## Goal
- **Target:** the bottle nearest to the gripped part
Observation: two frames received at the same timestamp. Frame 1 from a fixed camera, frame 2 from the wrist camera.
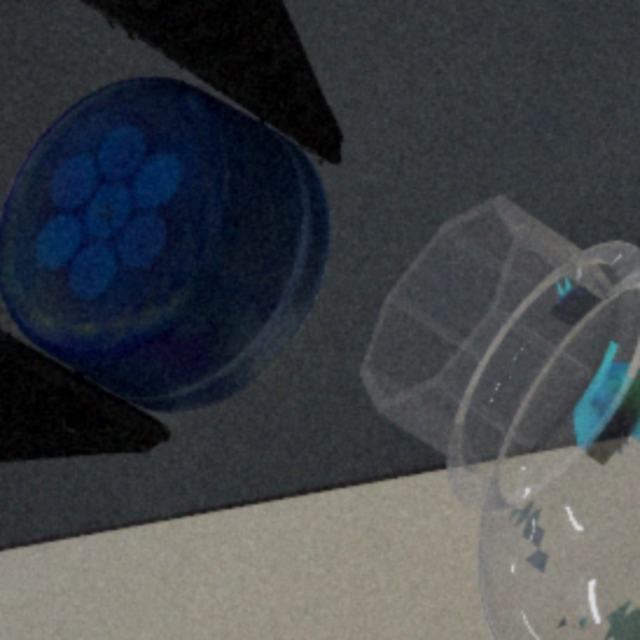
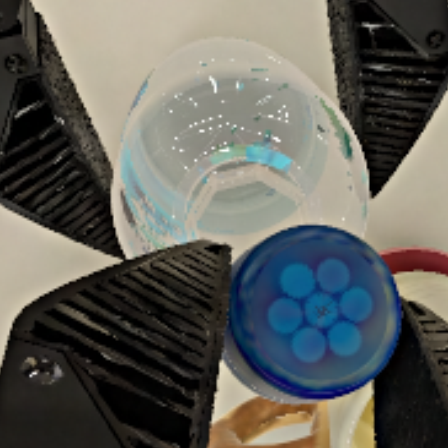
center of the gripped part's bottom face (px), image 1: [208, 269]
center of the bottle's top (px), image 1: [440, 302]
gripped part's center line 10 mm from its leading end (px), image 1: [148, 234]
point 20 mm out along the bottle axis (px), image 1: [288, 200]
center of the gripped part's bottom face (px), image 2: [296, 319]
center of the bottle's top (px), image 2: [252, 236]
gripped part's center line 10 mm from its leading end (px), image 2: [310, 314]
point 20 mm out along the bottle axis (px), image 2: [257, 261]
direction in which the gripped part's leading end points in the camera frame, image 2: [-0.36, 0.11, 0.93]
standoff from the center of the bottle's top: 20 mm
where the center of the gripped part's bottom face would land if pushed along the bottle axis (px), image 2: [287, 290]
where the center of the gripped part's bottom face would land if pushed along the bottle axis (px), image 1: [358, 367]
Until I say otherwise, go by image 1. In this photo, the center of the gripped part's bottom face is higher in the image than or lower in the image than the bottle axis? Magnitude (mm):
lower, 10 mm
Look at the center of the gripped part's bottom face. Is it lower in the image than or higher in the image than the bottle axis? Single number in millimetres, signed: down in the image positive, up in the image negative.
10
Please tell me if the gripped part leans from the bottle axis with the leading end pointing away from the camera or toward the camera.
away
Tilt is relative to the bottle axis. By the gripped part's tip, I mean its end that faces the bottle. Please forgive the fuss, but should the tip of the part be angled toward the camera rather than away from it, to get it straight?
Yes
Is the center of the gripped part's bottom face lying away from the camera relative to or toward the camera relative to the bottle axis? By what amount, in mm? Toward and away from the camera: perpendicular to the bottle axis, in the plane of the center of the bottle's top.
away, 8 mm
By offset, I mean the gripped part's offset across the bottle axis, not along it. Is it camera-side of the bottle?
No.
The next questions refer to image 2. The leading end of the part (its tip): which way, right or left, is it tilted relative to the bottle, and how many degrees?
Left, 11°
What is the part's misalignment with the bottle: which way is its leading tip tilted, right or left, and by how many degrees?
Left, 11 degrees
